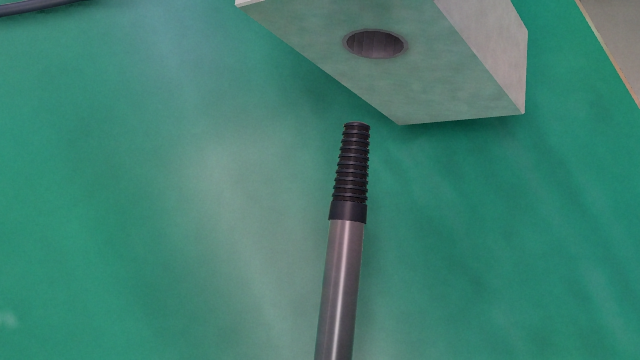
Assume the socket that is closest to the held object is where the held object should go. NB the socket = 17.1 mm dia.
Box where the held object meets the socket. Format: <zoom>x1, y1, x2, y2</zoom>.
<zoom>220, 20, 450, 250</zoom>
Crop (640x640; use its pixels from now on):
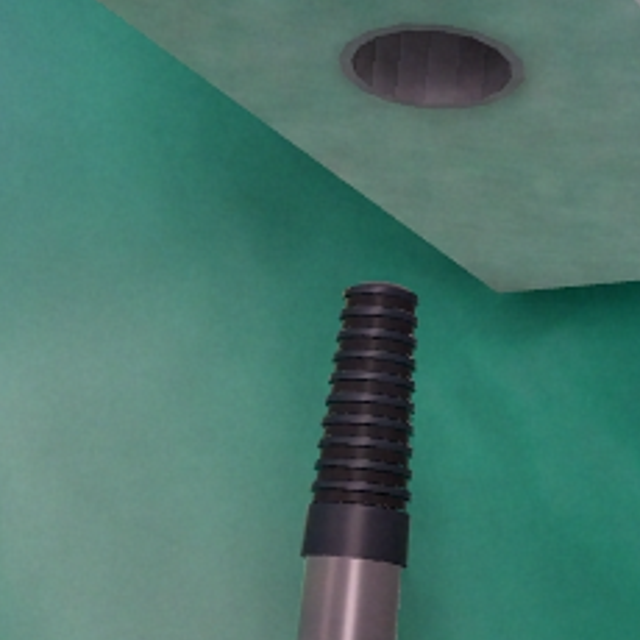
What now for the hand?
Swing the held object's back end 4.5° towards the camera, pivoting on its leading end. Move the held object 2.9 mm right and 12.5 mm towards the camera. Then slide it straight in.
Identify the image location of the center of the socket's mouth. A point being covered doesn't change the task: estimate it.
(431, 68)
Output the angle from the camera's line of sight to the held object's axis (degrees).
76.0
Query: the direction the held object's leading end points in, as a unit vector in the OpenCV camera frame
[0.11, -0.98, 0.14]
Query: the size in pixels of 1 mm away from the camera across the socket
4.2
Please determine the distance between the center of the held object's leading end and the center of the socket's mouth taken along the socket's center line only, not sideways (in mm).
21.0
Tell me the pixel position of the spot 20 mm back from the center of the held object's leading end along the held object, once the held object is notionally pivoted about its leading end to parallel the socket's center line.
(363, 460)
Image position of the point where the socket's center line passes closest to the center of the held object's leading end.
(412, 252)
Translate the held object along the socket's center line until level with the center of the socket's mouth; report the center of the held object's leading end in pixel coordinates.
(400, 115)
